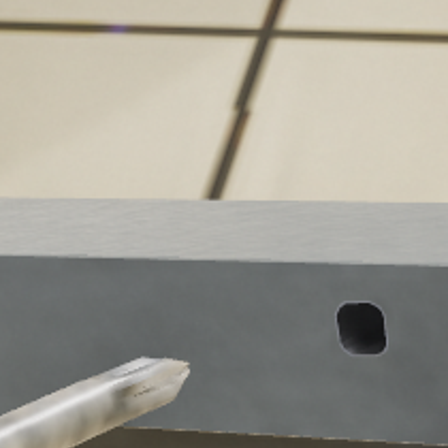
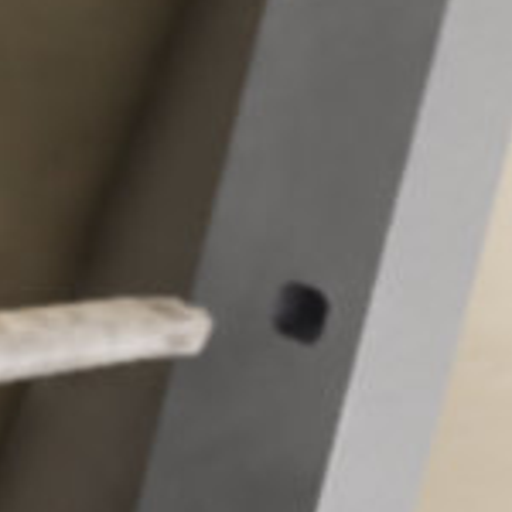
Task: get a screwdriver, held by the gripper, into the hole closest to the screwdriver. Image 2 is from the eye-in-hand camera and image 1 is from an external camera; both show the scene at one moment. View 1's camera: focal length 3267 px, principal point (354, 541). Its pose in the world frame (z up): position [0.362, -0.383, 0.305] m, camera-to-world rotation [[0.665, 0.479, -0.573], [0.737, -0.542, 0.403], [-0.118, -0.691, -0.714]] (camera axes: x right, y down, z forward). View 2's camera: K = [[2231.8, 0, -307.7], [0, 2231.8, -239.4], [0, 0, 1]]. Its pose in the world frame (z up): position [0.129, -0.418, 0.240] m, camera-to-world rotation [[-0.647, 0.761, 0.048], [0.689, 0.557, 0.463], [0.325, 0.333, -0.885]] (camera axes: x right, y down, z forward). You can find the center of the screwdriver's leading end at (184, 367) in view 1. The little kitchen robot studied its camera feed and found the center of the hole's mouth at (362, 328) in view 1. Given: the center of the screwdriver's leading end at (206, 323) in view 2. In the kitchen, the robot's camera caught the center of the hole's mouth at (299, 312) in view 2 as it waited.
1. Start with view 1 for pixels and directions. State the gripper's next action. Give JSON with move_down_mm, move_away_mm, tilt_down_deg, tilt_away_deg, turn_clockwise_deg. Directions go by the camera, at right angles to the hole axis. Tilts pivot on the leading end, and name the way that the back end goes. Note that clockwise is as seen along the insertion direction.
{"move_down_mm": 4.6, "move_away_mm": 0.0, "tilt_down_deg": 1, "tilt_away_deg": 1, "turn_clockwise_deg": 0}

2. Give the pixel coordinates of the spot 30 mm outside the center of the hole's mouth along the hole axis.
(212, 402)

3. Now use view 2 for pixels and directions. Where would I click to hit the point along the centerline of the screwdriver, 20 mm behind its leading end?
(109, 336)

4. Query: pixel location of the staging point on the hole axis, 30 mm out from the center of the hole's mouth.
(172, 325)

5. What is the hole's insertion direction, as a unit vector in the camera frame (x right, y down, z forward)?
[0.63, 0.15, 0.76]

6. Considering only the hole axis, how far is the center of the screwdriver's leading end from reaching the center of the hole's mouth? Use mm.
31.7 mm

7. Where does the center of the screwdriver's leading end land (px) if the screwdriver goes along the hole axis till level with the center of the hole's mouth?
(338, 310)

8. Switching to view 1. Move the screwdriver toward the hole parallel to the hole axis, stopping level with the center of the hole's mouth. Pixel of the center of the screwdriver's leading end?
(344, 291)
